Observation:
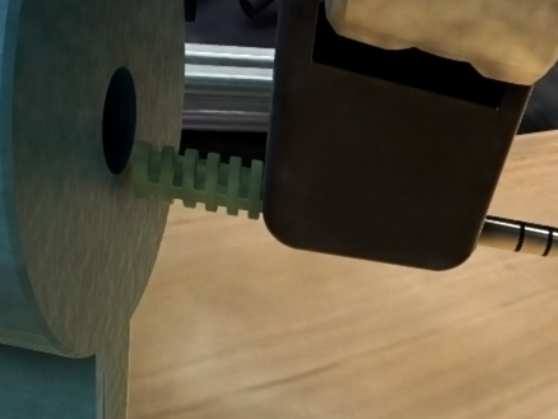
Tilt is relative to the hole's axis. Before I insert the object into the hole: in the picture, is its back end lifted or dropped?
Lifted

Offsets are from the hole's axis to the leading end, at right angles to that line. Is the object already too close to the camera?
No

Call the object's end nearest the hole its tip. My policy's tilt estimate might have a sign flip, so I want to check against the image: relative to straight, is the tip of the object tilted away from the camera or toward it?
The tip is tilted toward the camera.

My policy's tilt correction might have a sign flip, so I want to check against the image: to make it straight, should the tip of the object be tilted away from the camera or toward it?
The tip should be tilted away from the camera.

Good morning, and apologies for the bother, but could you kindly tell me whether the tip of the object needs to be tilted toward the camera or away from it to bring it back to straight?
Away

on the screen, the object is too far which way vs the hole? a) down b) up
a

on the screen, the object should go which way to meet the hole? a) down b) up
b

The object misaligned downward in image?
Yes
